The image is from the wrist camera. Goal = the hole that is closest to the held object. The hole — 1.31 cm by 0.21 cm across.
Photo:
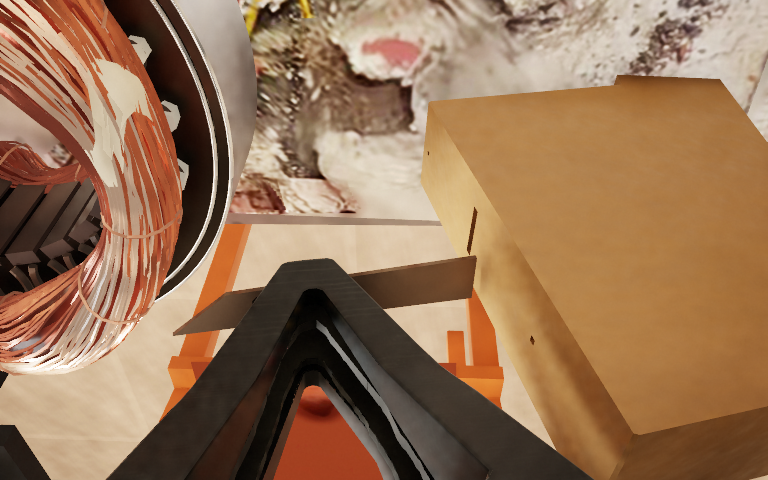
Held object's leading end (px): (473, 277)
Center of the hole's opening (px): (471, 231)
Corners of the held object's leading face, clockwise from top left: (475, 255), (477, 257), (471, 298), (470, 295)
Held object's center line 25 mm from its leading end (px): (363, 293)
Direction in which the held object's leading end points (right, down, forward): [0.97, -0.13, 0.19]
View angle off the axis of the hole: 69°
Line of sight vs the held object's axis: 72°
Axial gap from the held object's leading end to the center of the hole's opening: 2.5 mm
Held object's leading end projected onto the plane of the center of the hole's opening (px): (484, 275)
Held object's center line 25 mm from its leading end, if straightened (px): (363, 293)
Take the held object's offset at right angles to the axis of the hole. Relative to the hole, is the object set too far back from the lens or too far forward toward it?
Too far forward toward the lens, 3.5 mm.
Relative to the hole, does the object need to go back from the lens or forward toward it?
Back from the lens, 3.5 mm.
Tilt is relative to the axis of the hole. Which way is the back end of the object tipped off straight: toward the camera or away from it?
The back end is tipped away from the camera.
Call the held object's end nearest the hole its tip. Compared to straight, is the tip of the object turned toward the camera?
Yes
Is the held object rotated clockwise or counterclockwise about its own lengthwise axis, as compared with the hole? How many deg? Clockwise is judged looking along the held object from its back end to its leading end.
2° counterclockwise
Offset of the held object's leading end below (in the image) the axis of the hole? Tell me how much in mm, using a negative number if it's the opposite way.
10.1
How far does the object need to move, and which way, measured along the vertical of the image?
10.1 mm toward the top
